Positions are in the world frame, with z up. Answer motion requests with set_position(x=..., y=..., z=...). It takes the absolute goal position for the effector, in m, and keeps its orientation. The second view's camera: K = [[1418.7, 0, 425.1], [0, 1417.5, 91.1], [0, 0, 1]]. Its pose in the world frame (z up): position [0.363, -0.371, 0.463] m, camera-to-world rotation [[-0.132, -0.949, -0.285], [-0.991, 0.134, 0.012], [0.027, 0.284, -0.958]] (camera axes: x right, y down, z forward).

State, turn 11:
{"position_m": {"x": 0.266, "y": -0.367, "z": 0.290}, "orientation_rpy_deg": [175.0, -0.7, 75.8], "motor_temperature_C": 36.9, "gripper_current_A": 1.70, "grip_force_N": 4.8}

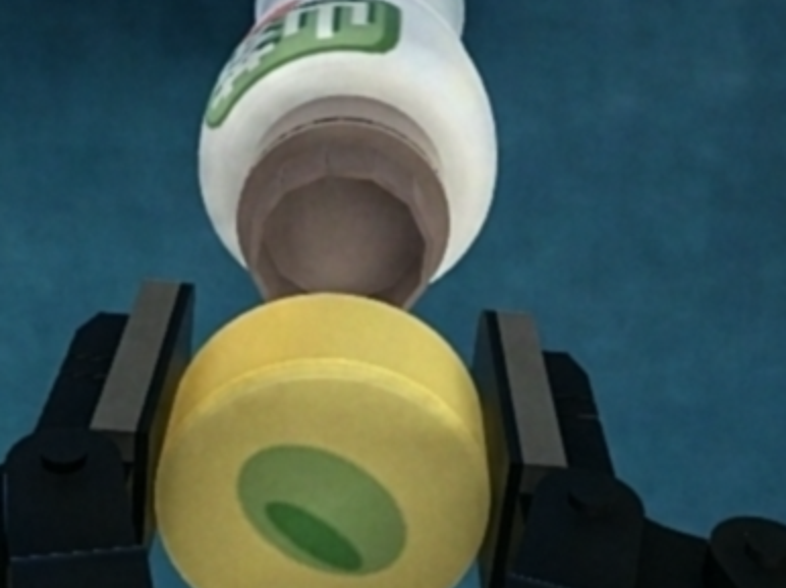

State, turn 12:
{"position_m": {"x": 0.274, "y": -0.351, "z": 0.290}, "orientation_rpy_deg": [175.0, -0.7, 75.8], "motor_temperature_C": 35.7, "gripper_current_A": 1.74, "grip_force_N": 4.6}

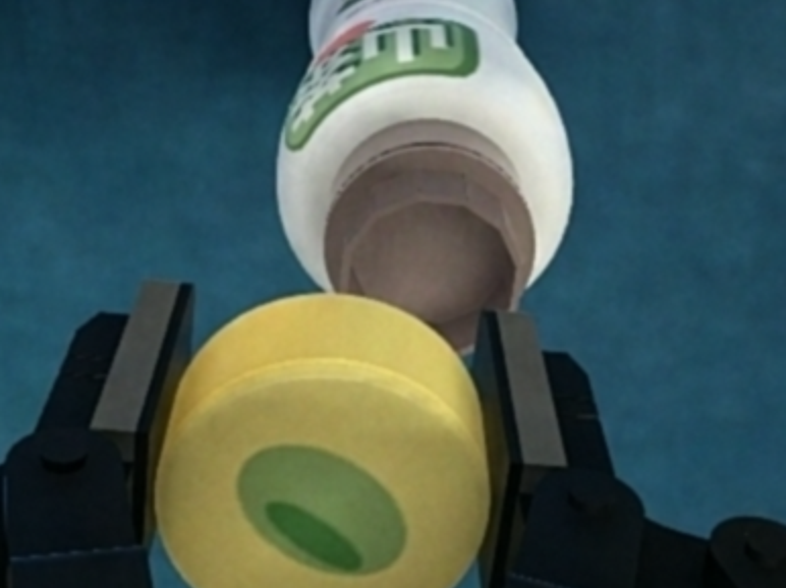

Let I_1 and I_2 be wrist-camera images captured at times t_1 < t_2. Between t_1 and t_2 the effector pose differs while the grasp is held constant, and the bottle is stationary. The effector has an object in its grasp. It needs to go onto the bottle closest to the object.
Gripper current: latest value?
1.74 A
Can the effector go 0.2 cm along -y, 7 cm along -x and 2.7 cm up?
set_position(x=0.204, y=-0.353, z=0.317)
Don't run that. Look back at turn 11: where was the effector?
{"x": 0.266, "y": -0.367, "z": 0.290}
